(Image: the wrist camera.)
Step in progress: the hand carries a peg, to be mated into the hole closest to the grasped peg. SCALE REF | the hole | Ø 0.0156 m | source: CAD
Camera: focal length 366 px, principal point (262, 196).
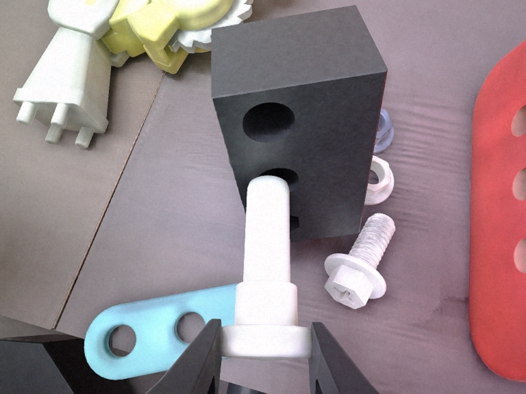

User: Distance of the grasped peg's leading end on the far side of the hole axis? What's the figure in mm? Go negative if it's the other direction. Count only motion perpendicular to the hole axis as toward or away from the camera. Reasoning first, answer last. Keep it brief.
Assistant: Leading end at (268, 182), hole at (277, 182)
Gap along the axis ≈ 1.8 mm
Pushed straight in, it lands at (267, 178)
Its miss has a component of 5.0 px closer to the camera
Scale that way ≈ 1.8 px/mm
Offset = 5.0 / 1.8 = 2.8 mm
=> -2.8

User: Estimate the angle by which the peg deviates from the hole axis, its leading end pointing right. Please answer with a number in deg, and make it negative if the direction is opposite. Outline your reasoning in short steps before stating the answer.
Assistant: Leading end at (268, 182)
50 mm back along its center line: (265, 336)
If it were straight, that would be at (285, 327)
The difference has a component of 22.5 px left
At about 3.61 px/mm, that's 22.5 / 3.61 = 6.2 mm
Its rear end leans asin(6.2 / 50) = 7° that way, so its leading end points right
=> 7

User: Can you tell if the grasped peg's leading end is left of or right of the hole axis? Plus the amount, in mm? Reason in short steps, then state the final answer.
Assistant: Leading end at (268, 182), hole at (277, 182)
Gap along the axis ≈ 1.8 mm
Pushed straight in, it lands at (267, 178)
Its miss has a component of 8.9 px left
Scale that way ≈ 2.83 px/mm
Offset = 8.9 / 2.83 = 3.1 mm
=> 3.1 mm left

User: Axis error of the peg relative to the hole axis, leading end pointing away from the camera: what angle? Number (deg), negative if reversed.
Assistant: -12
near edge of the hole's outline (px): (275, 167)
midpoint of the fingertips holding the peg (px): (265, 336)
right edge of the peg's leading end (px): (288, 182)
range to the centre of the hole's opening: 13.0 cm
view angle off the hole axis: 51 degrees
